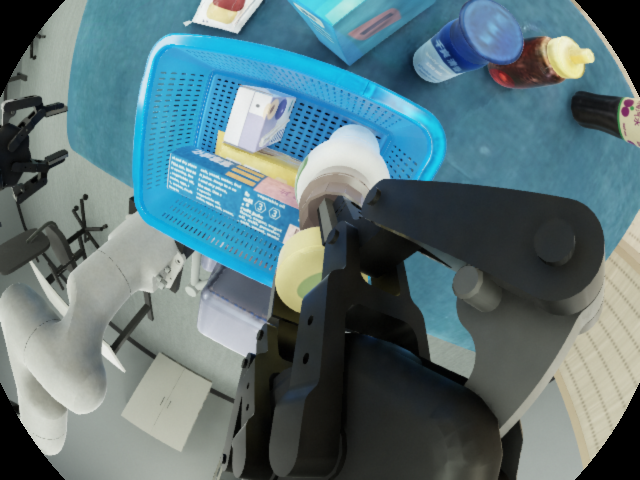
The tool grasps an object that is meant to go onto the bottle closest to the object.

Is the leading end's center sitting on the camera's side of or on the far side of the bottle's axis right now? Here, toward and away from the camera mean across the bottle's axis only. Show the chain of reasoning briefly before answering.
Leading end at [320, 262], bottle at [332, 224]
Gap along the axis ≈ 10.7 mm
Pushed straight on, it lands at [323, 250]
Its miss has a component of 27.3 px away from the camera
Scale that way ≈ 1.69 px/mm
Offset = 27.3 / 1.69 = 16.2 mm
So: Far side
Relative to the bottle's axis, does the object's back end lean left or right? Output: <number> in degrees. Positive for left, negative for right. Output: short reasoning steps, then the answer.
Leading end at [320, 262]
10 mm back along its center line: [321, 275]
If it were straight, that would be at [316, 275]
The difference has a component of 4.8 px right
At about 2.22 px/mm, that's 4.8 / 2.22 = 2.2 mm
Its back end leans asin(2.2 / 10) = 13° that way, so its leading end points left
So: -13
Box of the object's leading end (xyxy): [278, 225, 360, 292]
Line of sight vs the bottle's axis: 29°
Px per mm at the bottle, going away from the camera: 1.8
